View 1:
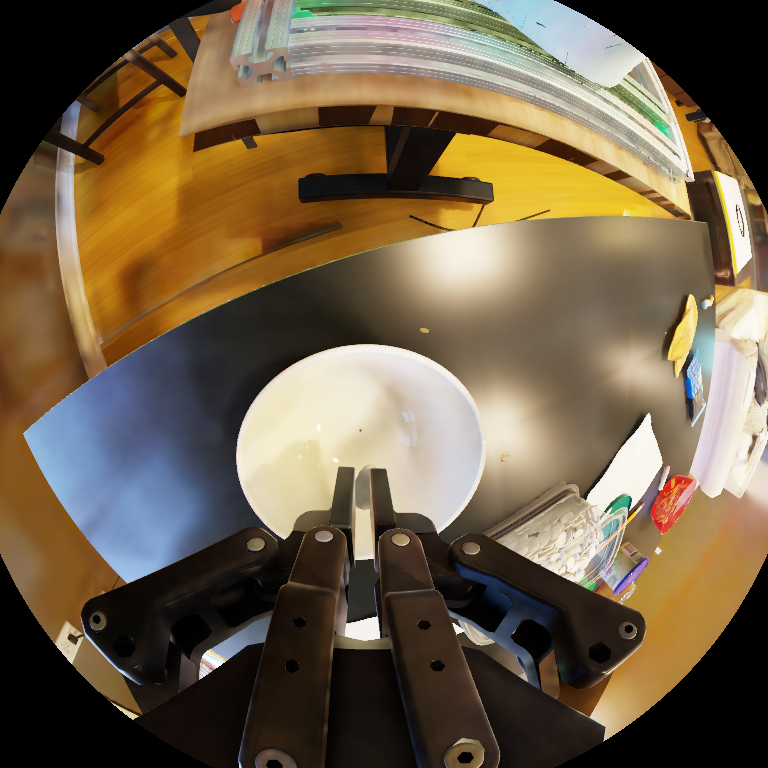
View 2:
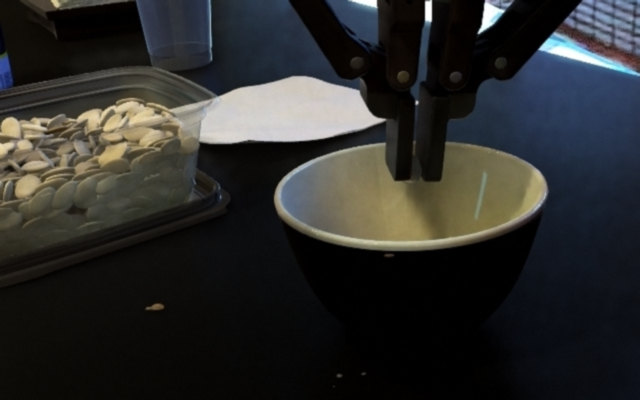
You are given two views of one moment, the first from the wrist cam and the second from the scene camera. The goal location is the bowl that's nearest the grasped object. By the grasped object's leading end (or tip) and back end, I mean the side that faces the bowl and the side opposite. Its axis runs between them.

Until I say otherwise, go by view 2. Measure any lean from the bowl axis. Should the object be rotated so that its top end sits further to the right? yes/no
no
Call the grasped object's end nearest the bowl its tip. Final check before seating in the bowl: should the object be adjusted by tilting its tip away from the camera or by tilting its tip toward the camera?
It should be adjusted by tilting its tip 15° toward the camera.
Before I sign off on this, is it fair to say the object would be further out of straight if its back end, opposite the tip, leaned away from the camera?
No
